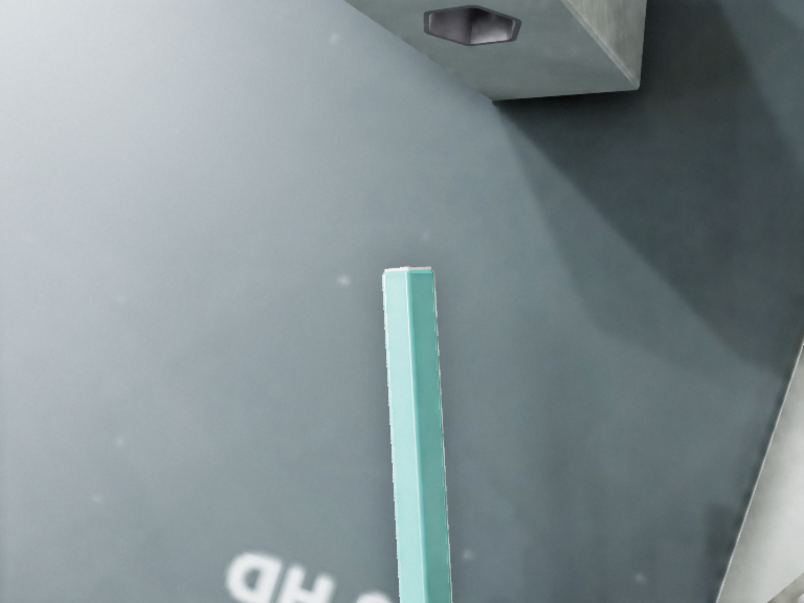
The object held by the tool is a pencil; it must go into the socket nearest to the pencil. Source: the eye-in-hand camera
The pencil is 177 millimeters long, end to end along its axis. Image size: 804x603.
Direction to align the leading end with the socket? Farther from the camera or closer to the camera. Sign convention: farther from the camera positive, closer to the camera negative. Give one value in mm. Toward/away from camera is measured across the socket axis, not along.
2.4

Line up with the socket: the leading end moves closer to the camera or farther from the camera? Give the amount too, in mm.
2.4 mm farther

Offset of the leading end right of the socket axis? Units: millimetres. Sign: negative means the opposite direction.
-5.7

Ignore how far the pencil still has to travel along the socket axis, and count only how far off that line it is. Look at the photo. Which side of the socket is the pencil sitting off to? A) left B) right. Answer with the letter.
A

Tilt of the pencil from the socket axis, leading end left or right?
Left

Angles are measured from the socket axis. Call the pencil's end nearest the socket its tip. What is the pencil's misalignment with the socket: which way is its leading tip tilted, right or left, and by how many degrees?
Left, 8 degrees
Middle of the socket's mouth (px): [471, 26]
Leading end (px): [408, 266]
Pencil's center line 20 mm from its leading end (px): [416, 419]
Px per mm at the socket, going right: 7.5
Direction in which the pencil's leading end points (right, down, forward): [-0.05, -1.00, -0.01]
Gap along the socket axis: 32.9 mm
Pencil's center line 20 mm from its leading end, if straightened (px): [395, 419]
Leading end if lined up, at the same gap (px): [450, 271]
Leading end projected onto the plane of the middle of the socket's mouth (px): [429, 17]
